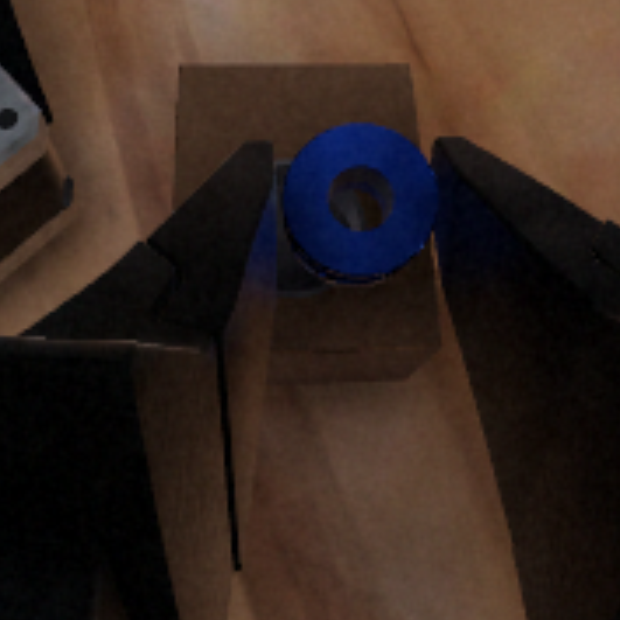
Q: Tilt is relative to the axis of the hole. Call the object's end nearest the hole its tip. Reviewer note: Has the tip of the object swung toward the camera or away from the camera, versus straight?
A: The tip has swung 11° away from the camera.
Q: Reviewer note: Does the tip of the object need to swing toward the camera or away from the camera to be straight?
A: The tip needs to swing 11° toward the camera.
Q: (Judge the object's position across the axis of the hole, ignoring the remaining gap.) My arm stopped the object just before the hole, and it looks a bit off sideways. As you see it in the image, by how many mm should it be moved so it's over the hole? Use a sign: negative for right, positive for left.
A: +9 mm
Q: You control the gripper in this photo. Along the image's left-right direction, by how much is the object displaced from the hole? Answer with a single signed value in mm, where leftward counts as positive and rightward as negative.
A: -9 mm
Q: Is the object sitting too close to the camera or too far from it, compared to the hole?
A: Too close
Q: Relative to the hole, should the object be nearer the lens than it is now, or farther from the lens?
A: Farther
